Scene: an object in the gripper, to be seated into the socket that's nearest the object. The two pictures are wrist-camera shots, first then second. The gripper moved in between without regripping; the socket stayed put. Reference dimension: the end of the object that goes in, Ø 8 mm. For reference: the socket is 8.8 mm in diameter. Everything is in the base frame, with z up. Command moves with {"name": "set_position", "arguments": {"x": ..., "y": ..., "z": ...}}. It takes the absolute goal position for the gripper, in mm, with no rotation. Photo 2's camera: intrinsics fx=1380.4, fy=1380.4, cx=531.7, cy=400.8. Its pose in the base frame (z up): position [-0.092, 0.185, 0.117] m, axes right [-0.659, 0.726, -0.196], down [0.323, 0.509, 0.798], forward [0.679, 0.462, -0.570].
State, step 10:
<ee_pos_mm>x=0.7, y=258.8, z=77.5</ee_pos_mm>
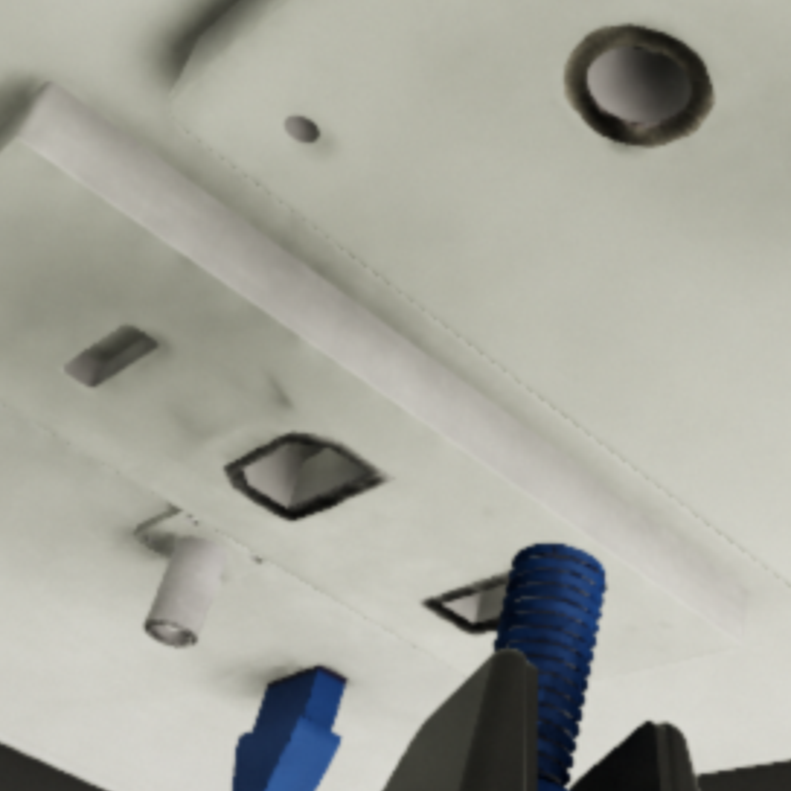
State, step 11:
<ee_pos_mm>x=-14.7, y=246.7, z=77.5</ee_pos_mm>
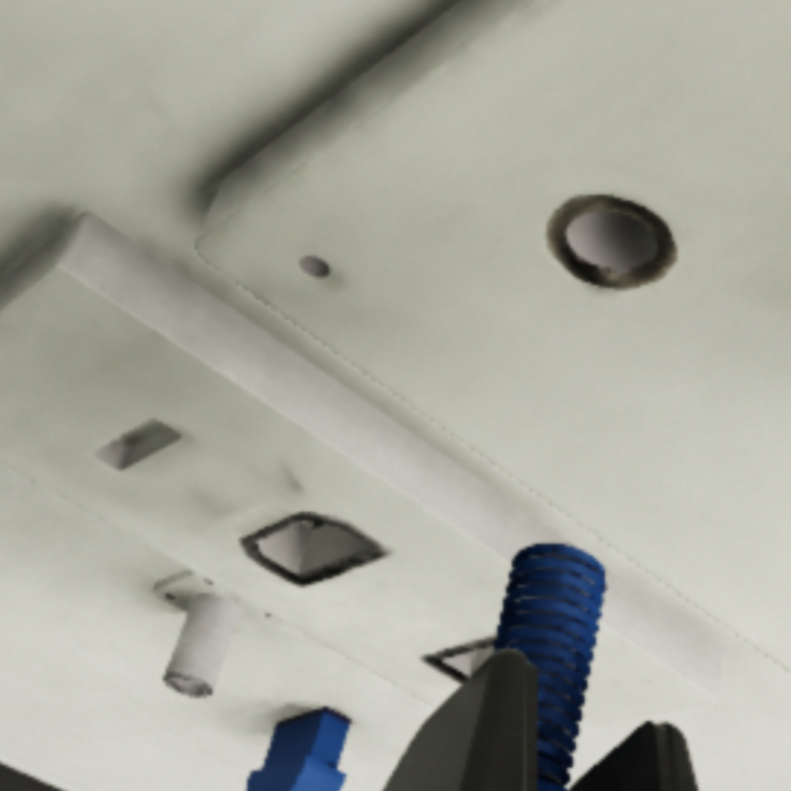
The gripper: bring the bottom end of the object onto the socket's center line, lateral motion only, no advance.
{"name": "set_position", "arguments": {"x": -15.8, "y": 243.7, "z": 77.5}}
